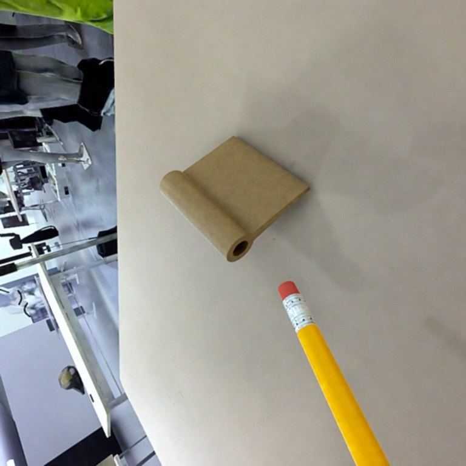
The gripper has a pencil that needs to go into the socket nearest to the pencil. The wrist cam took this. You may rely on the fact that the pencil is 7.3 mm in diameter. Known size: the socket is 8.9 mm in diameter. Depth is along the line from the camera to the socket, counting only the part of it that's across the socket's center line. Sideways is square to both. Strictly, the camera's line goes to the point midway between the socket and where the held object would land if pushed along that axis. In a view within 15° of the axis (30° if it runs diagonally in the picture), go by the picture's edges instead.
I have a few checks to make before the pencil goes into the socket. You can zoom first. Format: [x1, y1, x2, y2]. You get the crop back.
[200, 180, 410, 390]
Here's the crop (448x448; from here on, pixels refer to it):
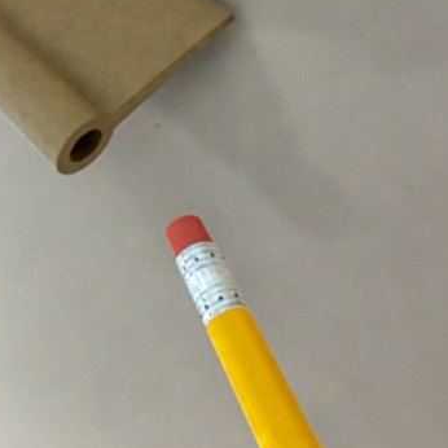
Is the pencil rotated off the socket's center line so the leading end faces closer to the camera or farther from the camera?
farther
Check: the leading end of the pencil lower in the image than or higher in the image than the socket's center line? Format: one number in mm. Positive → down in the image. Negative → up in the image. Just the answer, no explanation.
-1.7
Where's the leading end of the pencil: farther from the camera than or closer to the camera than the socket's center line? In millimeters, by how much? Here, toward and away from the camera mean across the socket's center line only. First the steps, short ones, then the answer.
Leading end at (182, 225), socket at (85, 145)
Gap along the axis ≈ 28.7 mm
Pushed straight in, it lands at (76, 125)
Its miss has a component of 20.5 px closer to the camera
Scale that way ≈ 2.31 px/mm
Offset = 20.5 / 2.31 = 8.9 mm
Final answer: closer, 8.9 mm
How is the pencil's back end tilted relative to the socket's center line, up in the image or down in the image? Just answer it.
down
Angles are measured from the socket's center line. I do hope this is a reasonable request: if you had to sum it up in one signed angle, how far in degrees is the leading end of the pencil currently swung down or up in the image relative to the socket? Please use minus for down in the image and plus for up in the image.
+18°
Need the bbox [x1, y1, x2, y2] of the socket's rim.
[69, 128, 101, 162]
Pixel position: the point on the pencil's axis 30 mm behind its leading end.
(265, 395)
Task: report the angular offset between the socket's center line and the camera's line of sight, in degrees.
63°
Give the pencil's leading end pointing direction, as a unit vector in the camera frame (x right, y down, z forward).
[-0.25, -0.65, 0.72]
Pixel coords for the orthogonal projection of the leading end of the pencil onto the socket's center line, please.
(185, 242)
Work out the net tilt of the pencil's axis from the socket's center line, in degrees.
25°
